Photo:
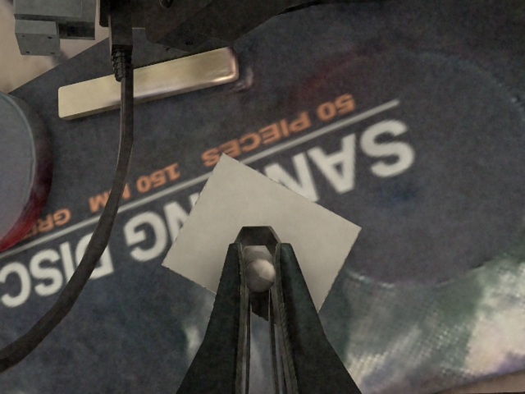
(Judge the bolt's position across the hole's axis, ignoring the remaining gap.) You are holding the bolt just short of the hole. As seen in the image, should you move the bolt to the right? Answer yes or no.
Yes
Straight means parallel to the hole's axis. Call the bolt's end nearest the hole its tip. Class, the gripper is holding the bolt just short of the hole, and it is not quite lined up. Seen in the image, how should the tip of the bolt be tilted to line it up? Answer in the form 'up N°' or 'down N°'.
down 5°
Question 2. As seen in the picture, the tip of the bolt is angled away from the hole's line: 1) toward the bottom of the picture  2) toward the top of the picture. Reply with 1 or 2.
2
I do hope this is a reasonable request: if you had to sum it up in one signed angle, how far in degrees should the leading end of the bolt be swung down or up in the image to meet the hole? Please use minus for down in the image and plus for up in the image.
-5°
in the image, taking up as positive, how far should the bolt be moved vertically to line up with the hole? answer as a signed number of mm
+3.5 mm
